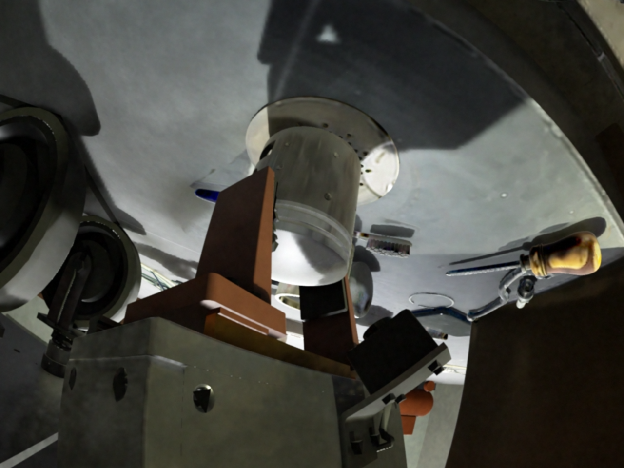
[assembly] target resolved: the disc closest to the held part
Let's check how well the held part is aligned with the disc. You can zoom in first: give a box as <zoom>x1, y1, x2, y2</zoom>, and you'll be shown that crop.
<zoom>150, 0, 510, 360</zoom>
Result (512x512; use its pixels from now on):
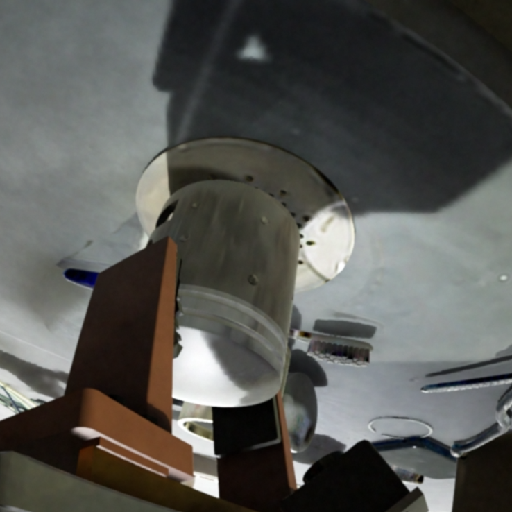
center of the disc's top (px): [240, 231]
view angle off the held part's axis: 47 degrees
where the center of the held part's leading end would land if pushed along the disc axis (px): [235, 214]
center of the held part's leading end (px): [228, 236]
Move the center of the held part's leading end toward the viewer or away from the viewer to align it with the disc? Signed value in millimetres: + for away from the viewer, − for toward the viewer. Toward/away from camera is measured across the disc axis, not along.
9
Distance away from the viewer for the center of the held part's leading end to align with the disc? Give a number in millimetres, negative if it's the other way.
9
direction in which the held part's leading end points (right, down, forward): [0.19, -0.85, 0.49]
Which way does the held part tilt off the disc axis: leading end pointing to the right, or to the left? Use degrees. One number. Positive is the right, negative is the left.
-2
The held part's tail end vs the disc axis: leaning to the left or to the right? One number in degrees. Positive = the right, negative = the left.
2
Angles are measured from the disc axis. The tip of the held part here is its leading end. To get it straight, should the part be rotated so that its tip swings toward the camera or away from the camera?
Toward the camera
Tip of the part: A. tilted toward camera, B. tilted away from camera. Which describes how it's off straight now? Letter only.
B
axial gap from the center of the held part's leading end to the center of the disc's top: 12 mm
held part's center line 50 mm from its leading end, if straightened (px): [192, 346]
